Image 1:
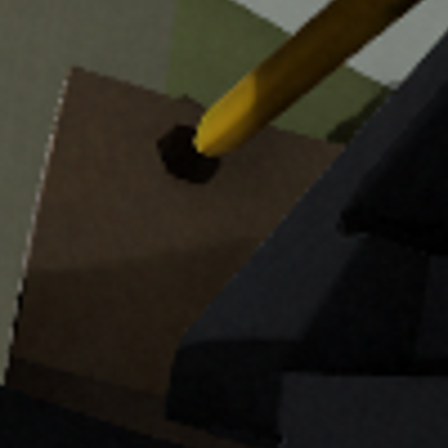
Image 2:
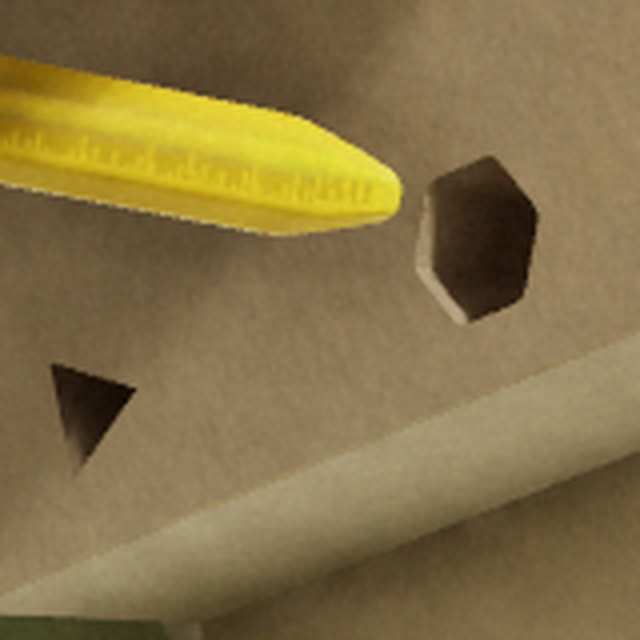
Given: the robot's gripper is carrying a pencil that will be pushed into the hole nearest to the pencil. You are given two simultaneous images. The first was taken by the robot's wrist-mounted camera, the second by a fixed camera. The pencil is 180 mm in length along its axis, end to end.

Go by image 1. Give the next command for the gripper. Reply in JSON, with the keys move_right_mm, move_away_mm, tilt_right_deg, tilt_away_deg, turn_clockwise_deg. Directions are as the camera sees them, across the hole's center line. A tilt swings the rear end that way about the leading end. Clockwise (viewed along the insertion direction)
{"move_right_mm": -1.4, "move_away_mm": 2.4, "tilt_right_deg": -13, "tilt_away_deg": 5, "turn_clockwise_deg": 0}
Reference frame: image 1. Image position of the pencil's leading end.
(203, 146)
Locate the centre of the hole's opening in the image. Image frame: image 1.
(190, 153)
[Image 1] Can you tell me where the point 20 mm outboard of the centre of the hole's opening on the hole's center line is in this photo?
(221, 82)
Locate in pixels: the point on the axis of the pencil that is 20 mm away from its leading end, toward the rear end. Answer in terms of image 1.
(261, 96)
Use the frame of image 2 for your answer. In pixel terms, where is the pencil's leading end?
(391, 197)
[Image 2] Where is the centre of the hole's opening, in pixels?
(475, 240)
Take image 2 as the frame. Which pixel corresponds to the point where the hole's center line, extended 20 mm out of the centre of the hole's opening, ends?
(273, 211)
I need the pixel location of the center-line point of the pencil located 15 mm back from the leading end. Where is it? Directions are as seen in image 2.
(201, 159)
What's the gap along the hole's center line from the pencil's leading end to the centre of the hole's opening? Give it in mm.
7 mm
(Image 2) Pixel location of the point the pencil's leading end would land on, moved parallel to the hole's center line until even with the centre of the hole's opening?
(458, 207)
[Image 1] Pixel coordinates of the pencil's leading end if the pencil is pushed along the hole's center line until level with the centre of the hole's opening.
(193, 169)
